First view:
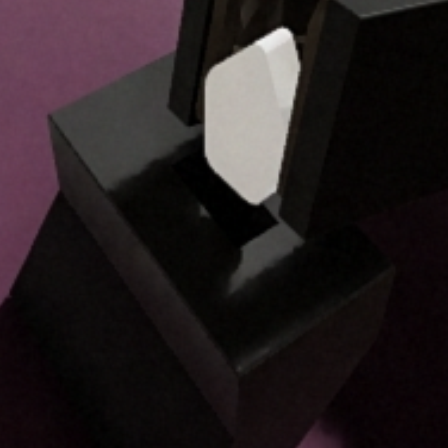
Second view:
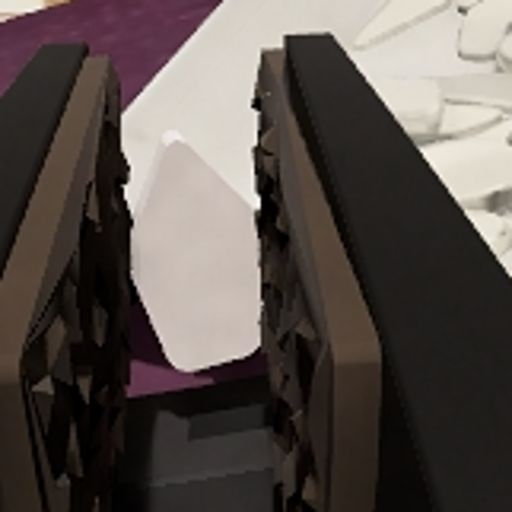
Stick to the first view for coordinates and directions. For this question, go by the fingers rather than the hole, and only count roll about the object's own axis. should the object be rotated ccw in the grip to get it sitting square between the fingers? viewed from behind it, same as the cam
no
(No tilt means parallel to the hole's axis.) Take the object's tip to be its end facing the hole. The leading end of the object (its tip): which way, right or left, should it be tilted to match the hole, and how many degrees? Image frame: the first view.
Right, 6°
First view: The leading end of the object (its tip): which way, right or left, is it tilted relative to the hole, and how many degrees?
Left, 6°
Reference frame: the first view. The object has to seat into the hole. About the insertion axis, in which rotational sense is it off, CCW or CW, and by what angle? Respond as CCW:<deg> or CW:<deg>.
CCW:9
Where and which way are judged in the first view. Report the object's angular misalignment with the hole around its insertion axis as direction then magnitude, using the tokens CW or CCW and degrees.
CCW 9
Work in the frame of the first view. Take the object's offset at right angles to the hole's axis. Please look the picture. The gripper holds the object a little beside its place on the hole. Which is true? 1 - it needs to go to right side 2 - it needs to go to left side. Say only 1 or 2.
2
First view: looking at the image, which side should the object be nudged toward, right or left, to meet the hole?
left
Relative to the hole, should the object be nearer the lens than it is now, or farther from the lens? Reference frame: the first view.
Farther
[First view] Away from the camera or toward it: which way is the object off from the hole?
toward
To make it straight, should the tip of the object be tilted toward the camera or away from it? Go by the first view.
The tip should be tilted 7° away from the camera.
